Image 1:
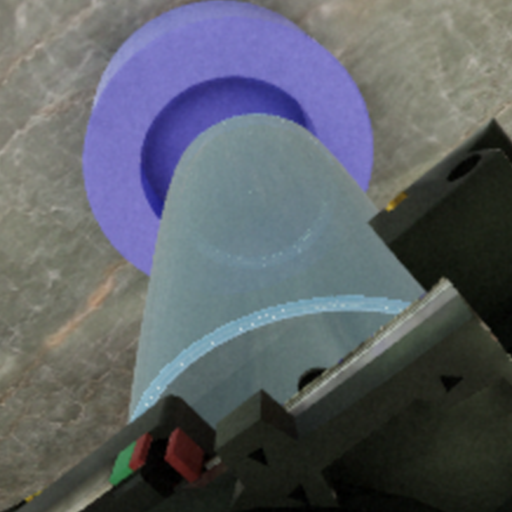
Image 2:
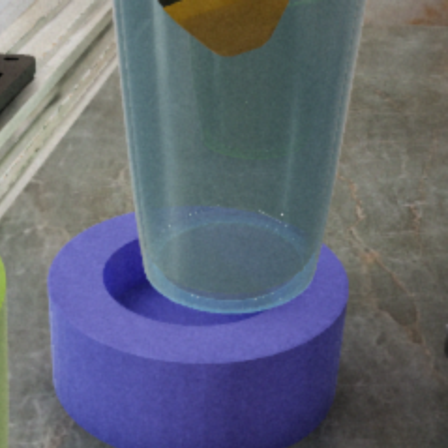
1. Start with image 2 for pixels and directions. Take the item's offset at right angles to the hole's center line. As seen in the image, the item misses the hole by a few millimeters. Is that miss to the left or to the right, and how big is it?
To the right, 12.7 mm

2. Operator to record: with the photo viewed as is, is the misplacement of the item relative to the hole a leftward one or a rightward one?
Rightward

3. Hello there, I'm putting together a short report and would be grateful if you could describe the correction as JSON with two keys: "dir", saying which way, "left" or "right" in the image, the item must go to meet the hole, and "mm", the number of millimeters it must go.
{"dir": "left", "mm": 12.7}

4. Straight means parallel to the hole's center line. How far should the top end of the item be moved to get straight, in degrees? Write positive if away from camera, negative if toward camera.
+3°

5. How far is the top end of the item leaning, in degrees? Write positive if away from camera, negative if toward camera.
-3°
